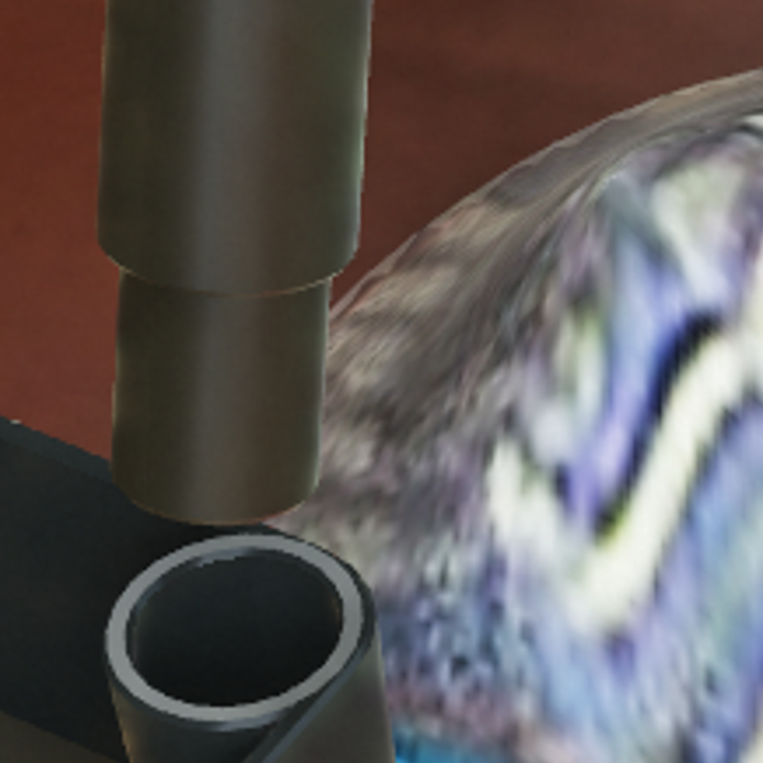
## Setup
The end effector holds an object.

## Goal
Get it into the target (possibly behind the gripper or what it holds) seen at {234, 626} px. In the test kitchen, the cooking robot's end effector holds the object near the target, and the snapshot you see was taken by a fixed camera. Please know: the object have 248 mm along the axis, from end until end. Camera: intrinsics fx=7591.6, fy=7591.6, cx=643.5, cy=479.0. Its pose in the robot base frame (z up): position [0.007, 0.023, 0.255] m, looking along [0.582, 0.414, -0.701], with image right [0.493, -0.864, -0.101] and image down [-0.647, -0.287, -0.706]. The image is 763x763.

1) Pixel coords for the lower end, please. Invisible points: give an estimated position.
(214, 482)
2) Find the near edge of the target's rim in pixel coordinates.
(249, 701)
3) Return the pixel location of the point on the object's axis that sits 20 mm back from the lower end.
(228, 202)
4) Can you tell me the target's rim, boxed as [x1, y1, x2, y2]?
[130, 551, 339, 703]
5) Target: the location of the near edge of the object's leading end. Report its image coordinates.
(230, 529)
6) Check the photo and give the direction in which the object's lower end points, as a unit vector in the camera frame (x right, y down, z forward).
[-0.07, 0.90, 0.44]
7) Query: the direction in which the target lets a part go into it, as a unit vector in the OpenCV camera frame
[0.10, 0.71, 0.70]
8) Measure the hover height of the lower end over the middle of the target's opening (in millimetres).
13.4
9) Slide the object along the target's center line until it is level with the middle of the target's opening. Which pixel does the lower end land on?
(242, 624)
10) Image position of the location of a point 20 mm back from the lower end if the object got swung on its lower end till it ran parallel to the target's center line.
(169, 258)
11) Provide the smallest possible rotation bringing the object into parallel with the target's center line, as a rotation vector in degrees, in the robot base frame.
[1, -21, 0]
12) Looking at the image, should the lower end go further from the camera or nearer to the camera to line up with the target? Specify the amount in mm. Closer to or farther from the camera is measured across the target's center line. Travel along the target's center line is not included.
0.1 mm nearer
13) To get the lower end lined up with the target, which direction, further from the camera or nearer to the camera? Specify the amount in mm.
0.1 mm nearer
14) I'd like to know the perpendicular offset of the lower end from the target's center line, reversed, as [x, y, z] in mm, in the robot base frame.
[-0.4, 0.4, 0.0]
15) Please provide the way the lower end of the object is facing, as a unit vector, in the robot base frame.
[-0.36, -0.01, -0.93]
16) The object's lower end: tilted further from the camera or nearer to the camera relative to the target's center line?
nearer
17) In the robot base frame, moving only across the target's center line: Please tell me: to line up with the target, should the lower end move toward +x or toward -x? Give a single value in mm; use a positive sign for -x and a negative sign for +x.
0.4
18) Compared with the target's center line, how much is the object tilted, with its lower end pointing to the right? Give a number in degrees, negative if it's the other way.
-13
